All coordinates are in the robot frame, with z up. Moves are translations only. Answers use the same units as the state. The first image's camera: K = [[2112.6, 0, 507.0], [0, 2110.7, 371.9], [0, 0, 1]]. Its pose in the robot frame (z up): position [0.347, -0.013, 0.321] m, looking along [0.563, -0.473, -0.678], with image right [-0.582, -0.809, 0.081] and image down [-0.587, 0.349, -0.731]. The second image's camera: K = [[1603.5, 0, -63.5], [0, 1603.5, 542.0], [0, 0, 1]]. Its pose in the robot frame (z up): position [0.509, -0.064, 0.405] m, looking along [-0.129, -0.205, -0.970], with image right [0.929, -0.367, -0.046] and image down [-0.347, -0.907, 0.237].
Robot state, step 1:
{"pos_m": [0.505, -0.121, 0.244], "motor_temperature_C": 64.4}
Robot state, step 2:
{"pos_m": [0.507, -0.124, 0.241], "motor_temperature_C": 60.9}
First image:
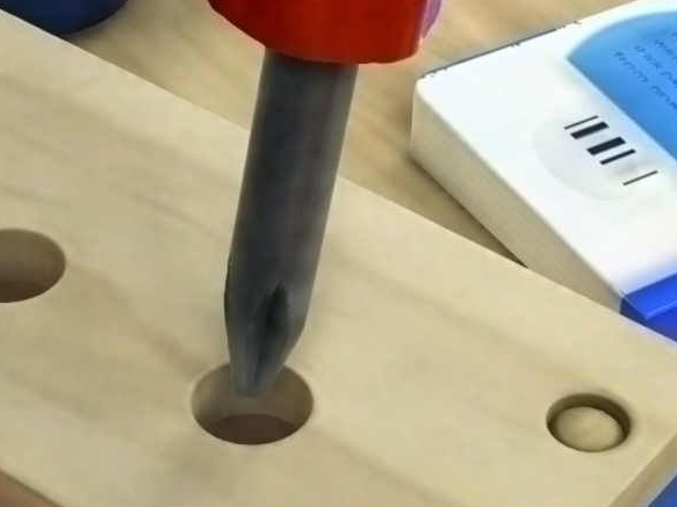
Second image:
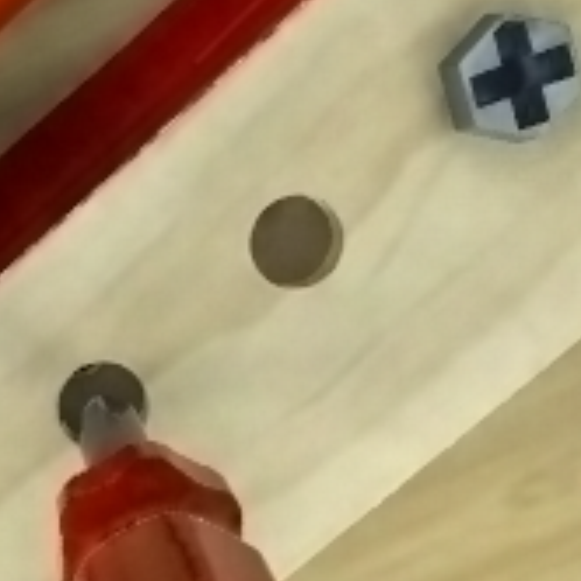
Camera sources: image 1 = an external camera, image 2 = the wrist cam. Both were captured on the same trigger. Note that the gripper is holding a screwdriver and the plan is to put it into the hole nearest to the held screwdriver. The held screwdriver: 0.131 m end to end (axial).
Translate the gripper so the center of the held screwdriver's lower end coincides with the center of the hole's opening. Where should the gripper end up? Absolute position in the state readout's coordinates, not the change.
[0.507, -0.125, 0.239]
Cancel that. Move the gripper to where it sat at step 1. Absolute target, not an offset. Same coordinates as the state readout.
[0.505, -0.121, 0.244]
